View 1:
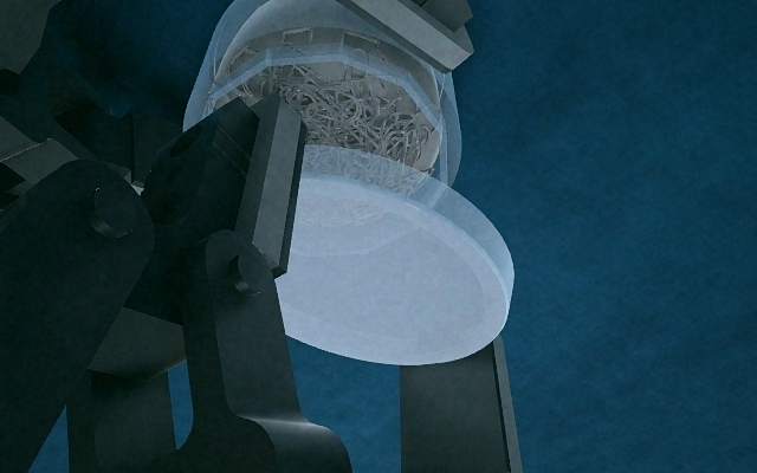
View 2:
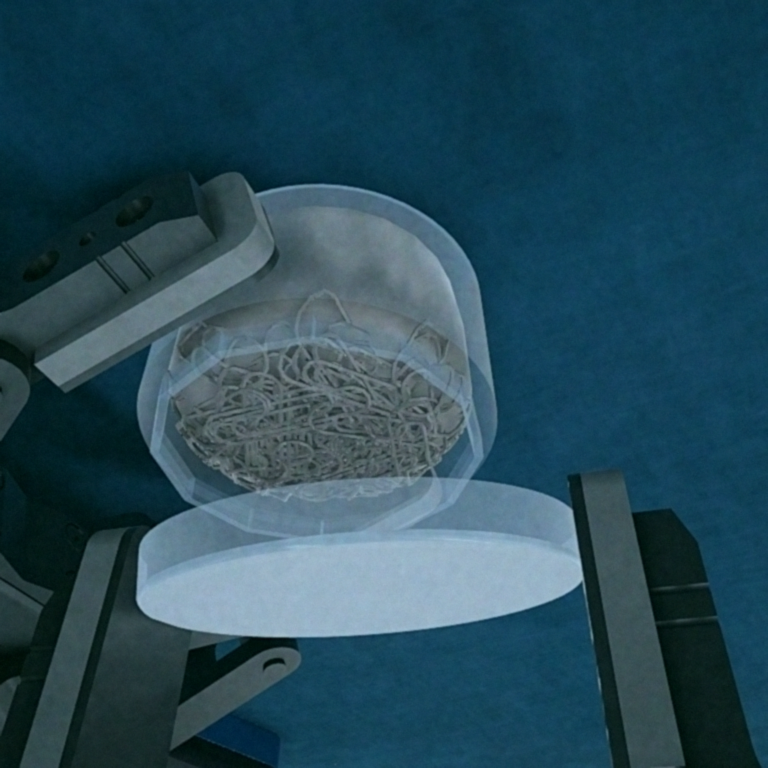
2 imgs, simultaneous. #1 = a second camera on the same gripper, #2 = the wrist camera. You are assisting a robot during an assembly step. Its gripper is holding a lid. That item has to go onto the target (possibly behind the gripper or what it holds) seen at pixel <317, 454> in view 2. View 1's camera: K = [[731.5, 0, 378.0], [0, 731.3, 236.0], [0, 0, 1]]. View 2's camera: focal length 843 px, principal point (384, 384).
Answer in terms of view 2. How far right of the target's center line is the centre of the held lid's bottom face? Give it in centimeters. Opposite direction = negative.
0.71

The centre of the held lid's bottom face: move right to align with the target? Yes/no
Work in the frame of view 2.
no

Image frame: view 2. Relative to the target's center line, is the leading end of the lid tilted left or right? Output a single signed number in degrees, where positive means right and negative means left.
-4.8

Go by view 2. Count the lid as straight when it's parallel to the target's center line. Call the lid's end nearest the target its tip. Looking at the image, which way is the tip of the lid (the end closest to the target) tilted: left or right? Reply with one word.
left

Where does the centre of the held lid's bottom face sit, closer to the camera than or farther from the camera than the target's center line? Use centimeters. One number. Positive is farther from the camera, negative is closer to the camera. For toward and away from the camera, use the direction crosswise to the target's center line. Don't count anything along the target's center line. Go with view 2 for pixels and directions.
-0.57

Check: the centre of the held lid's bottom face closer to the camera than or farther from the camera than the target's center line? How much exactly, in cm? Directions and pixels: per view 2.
closer, 0.57 cm

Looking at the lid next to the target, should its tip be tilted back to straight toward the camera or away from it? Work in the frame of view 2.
Its tip should be tilted back away from the camera.

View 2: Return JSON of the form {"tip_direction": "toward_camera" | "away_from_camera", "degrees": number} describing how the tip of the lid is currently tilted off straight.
{"tip_direction": "toward_camera", "degrees": 16.6}

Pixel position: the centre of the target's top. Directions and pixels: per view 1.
(322, 167)

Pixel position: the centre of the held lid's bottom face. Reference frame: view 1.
(357, 256)

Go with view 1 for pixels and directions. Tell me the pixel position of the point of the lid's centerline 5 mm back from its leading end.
(350, 277)

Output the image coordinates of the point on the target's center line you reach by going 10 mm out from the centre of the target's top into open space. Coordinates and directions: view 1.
(319, 199)

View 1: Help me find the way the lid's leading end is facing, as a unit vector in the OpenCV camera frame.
[0.25, -0.78, 0.57]

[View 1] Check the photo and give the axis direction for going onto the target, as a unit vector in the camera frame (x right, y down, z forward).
[0.00, -0.69, 0.72]

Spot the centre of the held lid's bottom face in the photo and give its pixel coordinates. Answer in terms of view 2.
(361, 549)

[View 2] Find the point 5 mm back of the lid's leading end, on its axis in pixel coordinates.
(363, 584)

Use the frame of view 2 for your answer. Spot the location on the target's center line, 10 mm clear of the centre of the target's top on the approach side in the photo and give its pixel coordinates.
(314, 506)

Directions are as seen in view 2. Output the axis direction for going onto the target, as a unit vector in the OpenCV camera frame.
[0.00, -0.74, 0.67]

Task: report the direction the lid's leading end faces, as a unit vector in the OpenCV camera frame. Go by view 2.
[-0.07, -0.90, 0.43]

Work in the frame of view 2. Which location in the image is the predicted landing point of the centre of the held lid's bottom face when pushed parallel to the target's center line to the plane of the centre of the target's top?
(363, 433)

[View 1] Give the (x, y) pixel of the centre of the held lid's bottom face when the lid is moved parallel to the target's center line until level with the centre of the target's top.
(359, 186)
